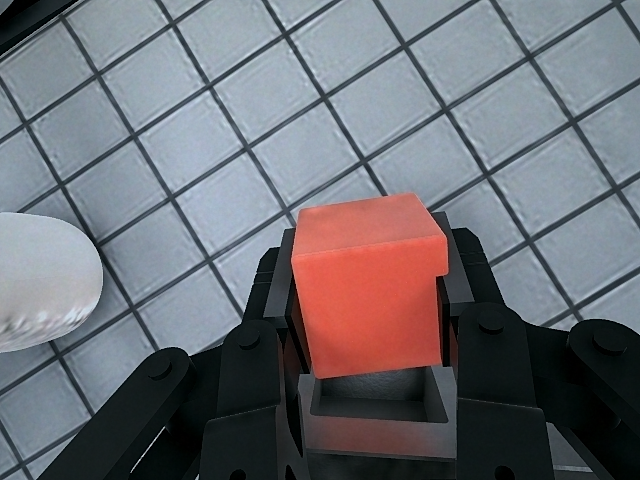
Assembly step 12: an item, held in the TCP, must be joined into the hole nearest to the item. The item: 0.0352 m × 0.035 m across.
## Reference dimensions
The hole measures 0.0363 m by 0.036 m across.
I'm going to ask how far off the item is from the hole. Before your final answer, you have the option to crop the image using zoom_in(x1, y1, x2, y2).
zoom_in(270, 160, 590, 480)
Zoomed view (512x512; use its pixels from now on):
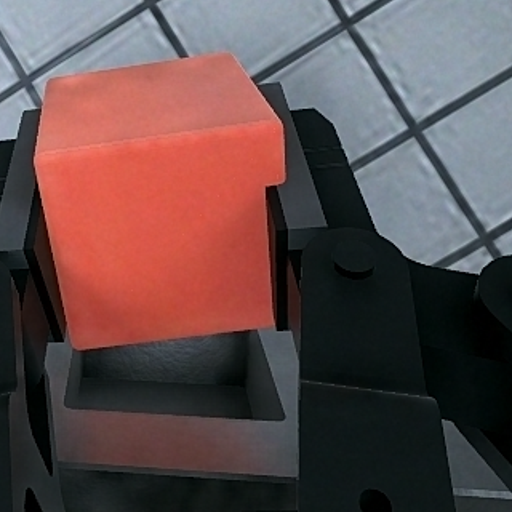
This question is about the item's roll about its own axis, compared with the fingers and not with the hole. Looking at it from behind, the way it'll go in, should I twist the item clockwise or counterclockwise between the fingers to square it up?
clockwise
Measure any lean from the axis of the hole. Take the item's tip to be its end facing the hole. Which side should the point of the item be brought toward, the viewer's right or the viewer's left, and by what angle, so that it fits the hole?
The viewer's left, 8°
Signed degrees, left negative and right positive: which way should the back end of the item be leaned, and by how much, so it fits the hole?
+8°
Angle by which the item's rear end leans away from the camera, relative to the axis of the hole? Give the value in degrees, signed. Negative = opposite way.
-11
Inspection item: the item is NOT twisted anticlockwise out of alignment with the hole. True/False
False
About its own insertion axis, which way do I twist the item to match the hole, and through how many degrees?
Clockwise, through 4 degrees.
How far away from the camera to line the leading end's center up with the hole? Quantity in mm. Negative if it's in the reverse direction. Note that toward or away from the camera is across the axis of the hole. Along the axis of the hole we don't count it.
0.3
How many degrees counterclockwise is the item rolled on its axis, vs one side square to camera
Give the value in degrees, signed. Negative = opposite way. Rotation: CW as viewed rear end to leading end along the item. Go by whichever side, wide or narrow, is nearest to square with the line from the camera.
2
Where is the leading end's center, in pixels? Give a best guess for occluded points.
(168, 275)
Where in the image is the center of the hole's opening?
(168, 352)
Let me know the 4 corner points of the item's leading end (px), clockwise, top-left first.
(74, 236), (244, 214), (293, 328), (72, 354)
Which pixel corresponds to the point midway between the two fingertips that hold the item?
(155, 156)
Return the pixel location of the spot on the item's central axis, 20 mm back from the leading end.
(156, 179)
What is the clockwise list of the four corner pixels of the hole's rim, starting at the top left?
(81, 301), (250, 309), (287, 422), (62, 408)
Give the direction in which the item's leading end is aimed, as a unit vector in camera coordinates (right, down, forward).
[0.16, 0.91, 0.39]
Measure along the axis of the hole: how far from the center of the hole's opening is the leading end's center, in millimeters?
15.9 mm
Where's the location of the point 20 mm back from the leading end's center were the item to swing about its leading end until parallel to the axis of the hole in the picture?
(172, 171)
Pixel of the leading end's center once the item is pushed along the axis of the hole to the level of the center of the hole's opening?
(165, 353)
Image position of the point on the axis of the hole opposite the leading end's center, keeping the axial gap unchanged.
(171, 275)
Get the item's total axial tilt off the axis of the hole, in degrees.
13
